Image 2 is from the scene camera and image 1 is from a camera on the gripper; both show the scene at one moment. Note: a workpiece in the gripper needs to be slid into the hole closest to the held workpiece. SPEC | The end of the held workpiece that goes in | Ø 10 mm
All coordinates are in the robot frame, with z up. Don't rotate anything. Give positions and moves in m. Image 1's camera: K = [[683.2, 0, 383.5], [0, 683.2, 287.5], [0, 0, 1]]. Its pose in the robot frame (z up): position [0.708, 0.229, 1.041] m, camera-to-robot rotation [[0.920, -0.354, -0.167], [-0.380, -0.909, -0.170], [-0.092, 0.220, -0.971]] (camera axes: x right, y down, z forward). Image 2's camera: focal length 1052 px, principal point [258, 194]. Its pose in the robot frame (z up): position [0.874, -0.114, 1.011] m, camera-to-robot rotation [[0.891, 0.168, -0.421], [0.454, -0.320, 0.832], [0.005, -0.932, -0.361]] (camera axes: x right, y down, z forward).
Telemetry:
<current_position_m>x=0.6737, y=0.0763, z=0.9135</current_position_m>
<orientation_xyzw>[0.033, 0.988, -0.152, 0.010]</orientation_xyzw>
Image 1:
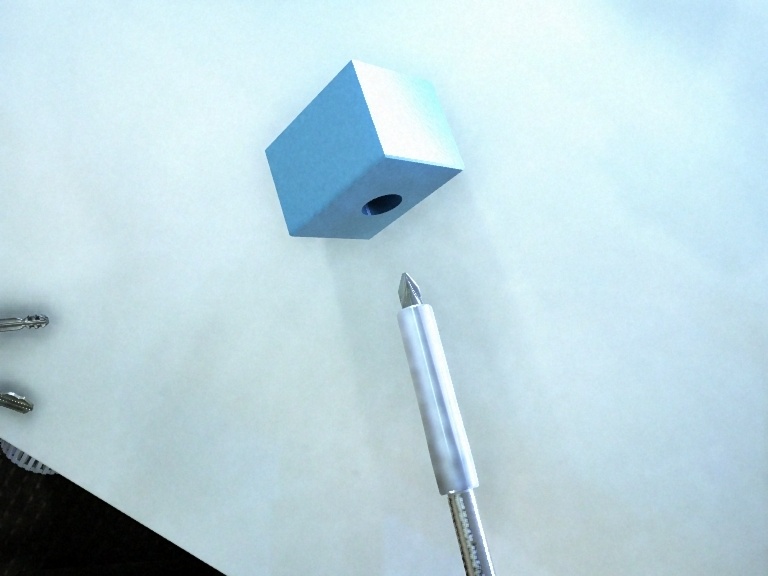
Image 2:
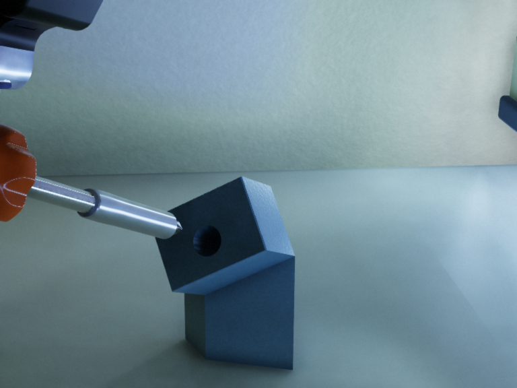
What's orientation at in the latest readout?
[0.033, 0.988, -0.152, 0.010]
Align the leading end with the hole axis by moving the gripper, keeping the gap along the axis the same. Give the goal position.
x=0.6736, y=0.0754, z=0.9116
